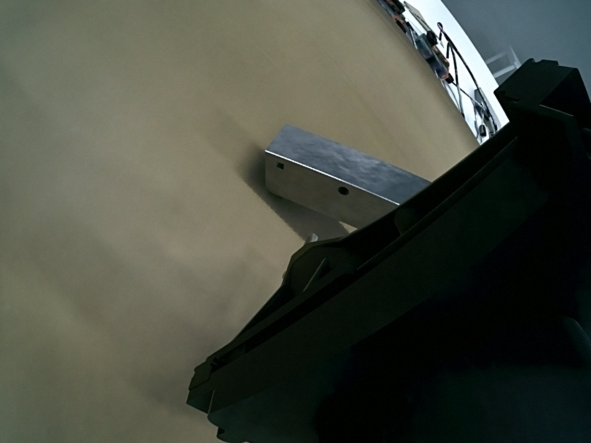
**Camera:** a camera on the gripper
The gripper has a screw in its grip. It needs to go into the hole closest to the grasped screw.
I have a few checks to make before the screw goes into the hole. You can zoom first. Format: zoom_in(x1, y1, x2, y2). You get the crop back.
zoom_in(290, 170, 390, 270)
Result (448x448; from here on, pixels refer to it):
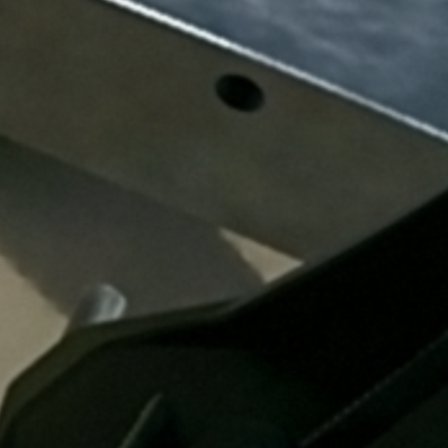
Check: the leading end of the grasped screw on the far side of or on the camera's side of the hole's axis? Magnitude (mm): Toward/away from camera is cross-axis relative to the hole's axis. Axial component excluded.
far side, 4 mm
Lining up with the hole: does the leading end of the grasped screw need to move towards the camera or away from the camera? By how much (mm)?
towards, 4 mm
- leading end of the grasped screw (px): (108, 294)
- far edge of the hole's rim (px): (232, 108)
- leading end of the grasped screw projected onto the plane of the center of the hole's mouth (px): (201, 98)
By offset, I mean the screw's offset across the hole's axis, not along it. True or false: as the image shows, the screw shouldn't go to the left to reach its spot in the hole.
True
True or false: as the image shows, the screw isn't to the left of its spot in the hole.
False
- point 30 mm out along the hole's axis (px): (154, 280)
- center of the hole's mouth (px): (239, 93)
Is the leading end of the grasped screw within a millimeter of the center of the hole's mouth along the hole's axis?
no
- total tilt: 1°
